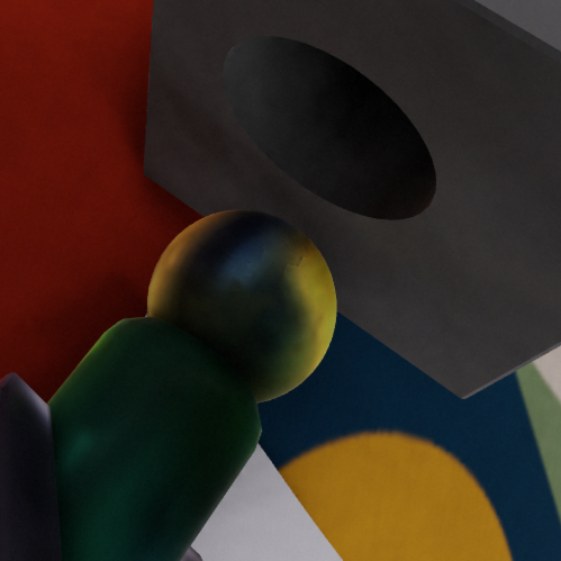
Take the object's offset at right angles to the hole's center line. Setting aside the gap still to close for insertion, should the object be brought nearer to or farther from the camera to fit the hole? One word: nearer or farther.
nearer
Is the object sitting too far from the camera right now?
Yes
